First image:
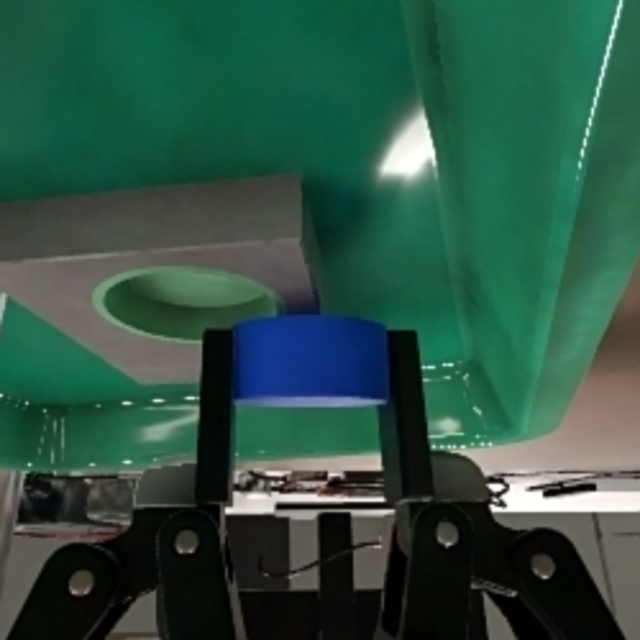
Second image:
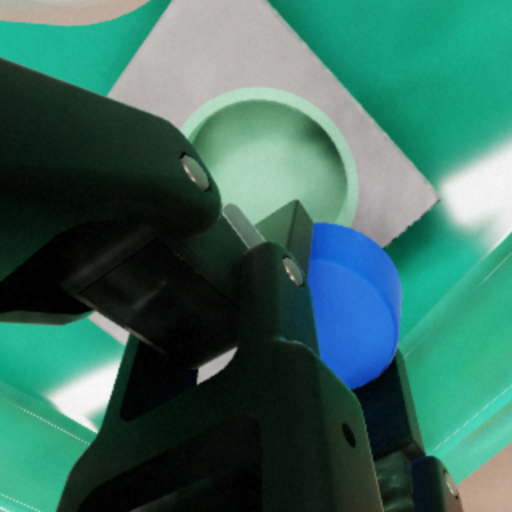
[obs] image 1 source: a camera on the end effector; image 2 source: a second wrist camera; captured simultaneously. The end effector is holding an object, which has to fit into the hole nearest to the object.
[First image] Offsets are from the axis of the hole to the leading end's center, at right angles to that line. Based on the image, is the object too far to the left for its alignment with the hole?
No
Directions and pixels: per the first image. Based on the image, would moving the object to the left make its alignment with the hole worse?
No
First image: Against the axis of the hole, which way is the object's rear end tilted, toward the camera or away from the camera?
Away
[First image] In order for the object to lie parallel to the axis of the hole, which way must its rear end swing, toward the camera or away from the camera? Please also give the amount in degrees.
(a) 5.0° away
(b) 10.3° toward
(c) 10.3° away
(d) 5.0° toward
b
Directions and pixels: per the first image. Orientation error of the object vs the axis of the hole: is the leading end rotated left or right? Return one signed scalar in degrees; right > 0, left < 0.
-0.5
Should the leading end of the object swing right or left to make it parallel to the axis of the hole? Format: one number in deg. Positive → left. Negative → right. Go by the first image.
-0.5
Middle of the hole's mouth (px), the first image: (192, 310)
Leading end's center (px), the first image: (308, 332)
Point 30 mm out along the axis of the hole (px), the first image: (182, 435)
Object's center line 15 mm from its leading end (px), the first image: (308, 394)
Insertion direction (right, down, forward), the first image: [-0.01, -0.91, 0.40]
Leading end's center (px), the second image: (324, 293)
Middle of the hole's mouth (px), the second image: (260, 193)
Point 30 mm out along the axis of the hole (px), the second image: (240, 236)
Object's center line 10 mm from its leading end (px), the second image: (317, 315)
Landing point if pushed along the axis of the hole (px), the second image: (324, 284)
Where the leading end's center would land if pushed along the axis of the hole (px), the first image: (308, 312)
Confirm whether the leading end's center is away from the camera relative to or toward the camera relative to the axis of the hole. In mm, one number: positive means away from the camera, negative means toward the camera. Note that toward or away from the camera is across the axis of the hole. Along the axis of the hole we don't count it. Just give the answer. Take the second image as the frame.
+20.3
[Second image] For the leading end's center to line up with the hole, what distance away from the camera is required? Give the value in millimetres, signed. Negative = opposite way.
-20.3
